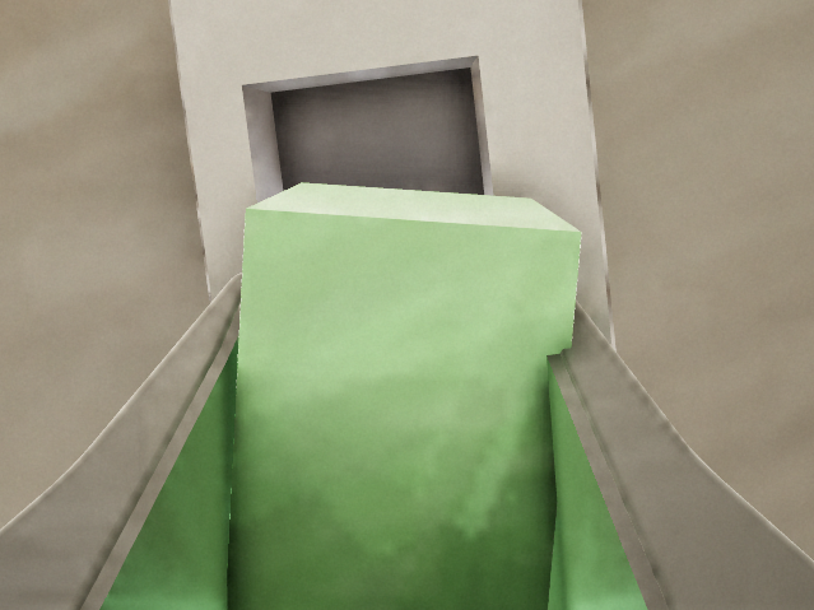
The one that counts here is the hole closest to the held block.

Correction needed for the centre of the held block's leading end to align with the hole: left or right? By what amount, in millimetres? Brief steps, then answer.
Leading end at x=404, y=358, hole at x=379, y=242
Gap along the axis ≈ 3.5 mm
Pushed straight in, it lands at x=404, y=351
Its miss has a component of 25.5 px right
Scale that way ≈ 8.54 px/mm
Offset = 25.5 / 8.54 = 3.0 mm
=> Left, 3.0 mm
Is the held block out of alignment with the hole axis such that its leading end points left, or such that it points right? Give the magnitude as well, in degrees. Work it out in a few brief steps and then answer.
Leading end at x=404, y=358
30 mm back along its center line: x=397, y=437
If it were straight, that would be at x=395, y=435
The difference has a component of 1.7 px right
At about 11.74 px/mm, that's 1.7 / 11.74 = 0.1 mm
Its rear end leans asin(0.1 / 30) = 0° that way
=> 0°
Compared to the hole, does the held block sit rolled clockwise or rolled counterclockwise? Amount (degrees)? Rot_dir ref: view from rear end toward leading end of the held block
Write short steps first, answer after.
Across its leading end, its midline runs from x=291, y=349 to x=517, y=366
Matched to the hole, that would run from x=292, y=370 to x=517, y=346
So it's rolled about 11° clockwise
=> Clockwise, 11°
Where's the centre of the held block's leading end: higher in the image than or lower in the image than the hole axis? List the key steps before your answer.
Leading end at x=404, y=358, hole at x=379, y=242
Gap along the axis ≈ 3.5 mm
Pushed straight in, it lands at x=404, y=351
Its miss has a component of 108.8 px toward the bottom of the picture
Scale that way ≈ 8.44 px/mm
Offset = 108.8 / 8.44 = 12.9 mm
=> Lower
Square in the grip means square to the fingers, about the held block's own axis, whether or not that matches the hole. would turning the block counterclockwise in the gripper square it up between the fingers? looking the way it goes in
yes
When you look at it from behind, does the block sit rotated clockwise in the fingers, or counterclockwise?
clockwise
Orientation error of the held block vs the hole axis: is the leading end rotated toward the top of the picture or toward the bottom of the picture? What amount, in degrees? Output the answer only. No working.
0°
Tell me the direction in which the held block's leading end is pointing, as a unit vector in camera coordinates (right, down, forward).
[0.05, -0.11, 0.99]
